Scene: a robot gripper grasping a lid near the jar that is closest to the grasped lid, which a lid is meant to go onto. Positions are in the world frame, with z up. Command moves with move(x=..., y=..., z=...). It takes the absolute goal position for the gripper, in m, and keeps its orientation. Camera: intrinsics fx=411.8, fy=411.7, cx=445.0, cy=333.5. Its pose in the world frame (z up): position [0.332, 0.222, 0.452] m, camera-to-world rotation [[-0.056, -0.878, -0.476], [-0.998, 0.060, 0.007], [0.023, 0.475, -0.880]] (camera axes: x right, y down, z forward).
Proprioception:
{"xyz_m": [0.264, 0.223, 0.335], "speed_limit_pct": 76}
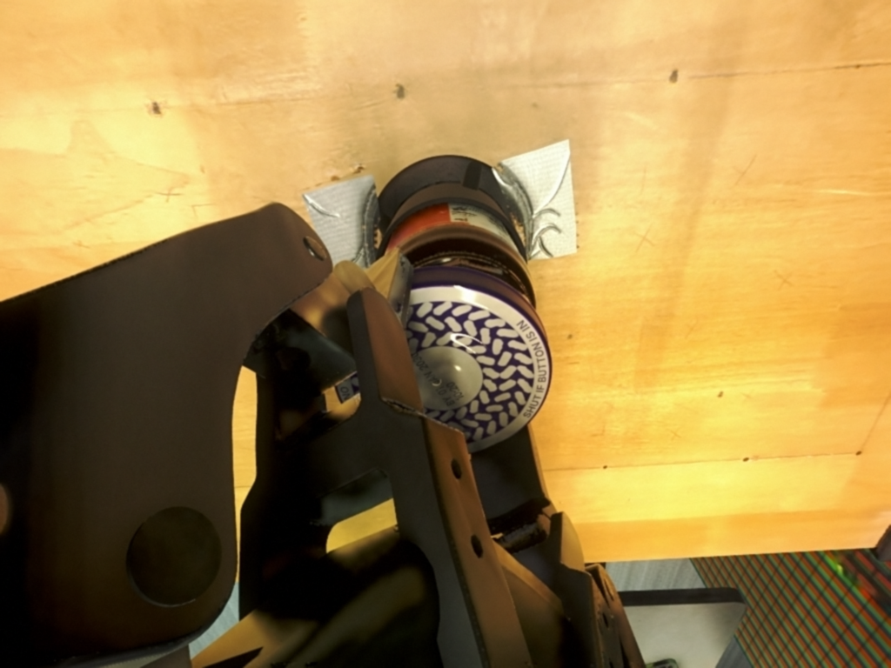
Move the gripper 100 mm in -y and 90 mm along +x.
move(x=0.354, y=0.123, z=0.335)
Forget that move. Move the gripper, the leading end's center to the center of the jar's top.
move(x=0.257, y=0.217, z=0.309)
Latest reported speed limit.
76%
